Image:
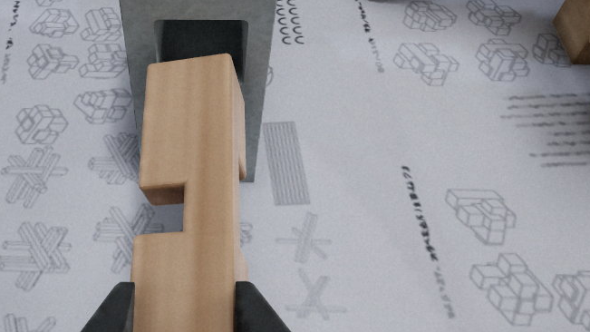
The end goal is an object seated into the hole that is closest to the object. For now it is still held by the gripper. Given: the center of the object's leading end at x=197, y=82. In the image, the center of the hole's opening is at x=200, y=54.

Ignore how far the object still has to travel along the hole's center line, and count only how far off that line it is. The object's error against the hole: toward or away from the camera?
Away

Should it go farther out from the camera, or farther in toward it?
Farther in toward the camera, 4.9 mm.

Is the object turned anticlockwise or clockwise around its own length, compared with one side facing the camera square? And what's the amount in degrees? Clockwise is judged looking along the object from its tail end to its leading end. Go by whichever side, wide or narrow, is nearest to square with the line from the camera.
14.1° anticlockwise

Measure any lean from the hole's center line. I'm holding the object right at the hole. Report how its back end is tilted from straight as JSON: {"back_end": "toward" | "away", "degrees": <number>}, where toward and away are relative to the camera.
{"back_end": "away", "degrees": 5.1}

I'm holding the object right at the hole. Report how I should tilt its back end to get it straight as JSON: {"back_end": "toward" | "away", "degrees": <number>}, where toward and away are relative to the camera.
{"back_end": "toward", "degrees": 5.1}

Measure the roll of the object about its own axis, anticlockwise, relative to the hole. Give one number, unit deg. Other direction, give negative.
12.8

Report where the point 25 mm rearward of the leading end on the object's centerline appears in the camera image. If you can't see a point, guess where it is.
x=195, y=179

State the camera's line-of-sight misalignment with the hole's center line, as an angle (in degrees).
44.5

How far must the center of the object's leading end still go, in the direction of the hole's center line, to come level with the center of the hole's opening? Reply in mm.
4.0 mm

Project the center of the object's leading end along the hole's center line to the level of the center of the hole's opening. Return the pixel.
x=198, y=69
